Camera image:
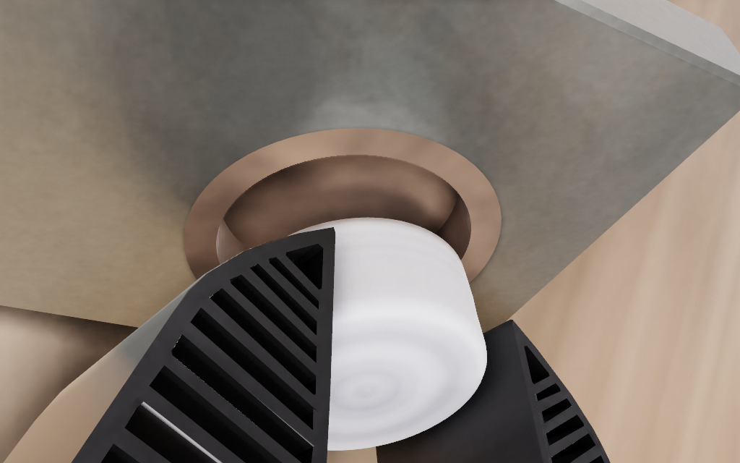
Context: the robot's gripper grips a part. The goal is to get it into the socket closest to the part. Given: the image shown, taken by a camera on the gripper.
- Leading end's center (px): [350, 303]
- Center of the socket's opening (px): [345, 247]
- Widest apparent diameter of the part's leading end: 238 px
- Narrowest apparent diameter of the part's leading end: 151 px
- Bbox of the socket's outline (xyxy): [216, 155, 471, 317]
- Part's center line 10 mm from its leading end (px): [361, 366]
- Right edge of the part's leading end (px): [465, 284]
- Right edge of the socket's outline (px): [470, 234]
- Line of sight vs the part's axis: 51°
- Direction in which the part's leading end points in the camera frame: [-0.16, -0.70, 0.70]
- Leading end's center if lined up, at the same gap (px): [347, 267]
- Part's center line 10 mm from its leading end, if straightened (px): [357, 370]
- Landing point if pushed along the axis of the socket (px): [348, 283]
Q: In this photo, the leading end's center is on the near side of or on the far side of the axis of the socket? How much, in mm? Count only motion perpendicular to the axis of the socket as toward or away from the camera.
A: 7.9 mm to the far side
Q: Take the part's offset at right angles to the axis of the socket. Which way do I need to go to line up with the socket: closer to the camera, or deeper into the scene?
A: Closer to the camera.
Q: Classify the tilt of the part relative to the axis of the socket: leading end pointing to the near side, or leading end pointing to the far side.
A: Far side
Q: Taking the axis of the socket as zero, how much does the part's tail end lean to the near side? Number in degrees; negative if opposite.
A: 5
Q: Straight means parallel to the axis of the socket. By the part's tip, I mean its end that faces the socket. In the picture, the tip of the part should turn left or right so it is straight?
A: right
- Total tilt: 6°
